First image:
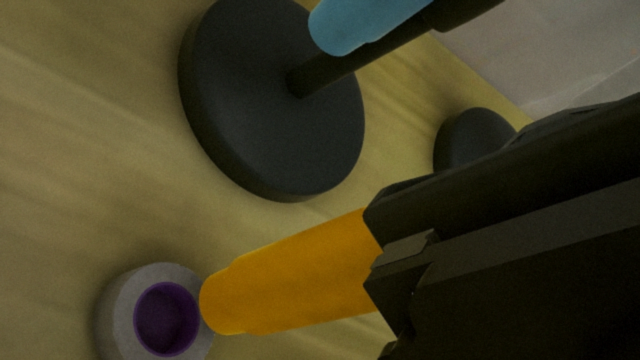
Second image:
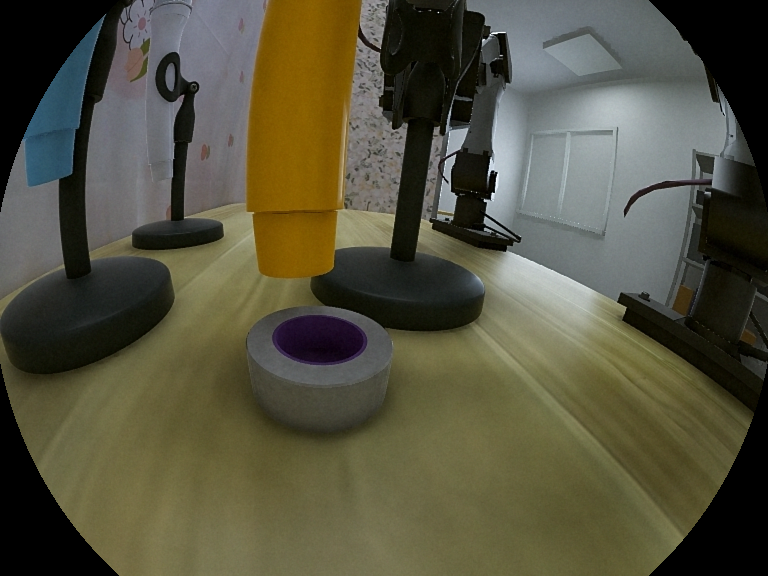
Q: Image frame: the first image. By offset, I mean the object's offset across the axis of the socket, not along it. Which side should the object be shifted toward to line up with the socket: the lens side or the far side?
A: the lens side
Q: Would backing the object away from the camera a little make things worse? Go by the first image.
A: Yes
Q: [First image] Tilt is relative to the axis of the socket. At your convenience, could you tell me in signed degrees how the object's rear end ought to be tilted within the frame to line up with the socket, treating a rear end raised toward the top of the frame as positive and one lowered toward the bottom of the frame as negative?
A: -3°
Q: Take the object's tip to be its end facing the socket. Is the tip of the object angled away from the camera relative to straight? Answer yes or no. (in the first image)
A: no
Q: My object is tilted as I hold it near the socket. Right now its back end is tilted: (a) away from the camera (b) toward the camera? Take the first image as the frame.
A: a
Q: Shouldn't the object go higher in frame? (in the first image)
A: No
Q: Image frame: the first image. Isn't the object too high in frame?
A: Yes
